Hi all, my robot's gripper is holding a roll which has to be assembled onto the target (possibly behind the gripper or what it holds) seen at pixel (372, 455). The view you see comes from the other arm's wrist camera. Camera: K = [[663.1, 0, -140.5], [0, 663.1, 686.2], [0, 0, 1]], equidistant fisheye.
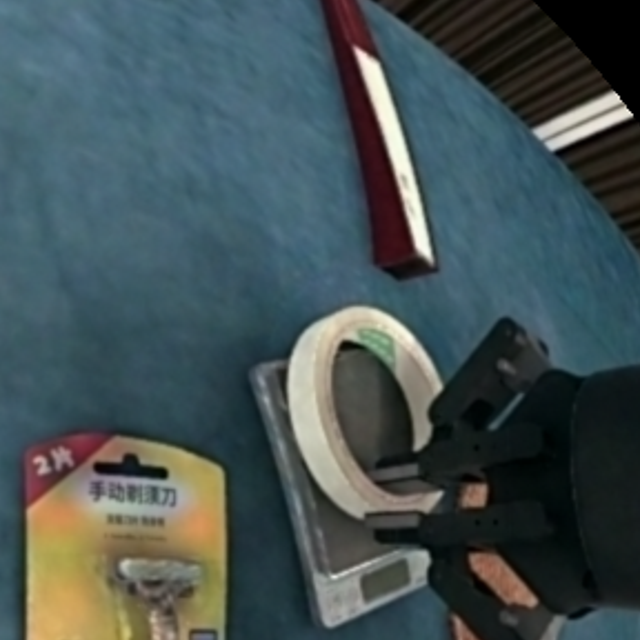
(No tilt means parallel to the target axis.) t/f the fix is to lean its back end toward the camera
false
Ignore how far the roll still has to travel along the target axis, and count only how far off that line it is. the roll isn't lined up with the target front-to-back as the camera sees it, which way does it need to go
back, away from the camera
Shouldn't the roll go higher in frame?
No
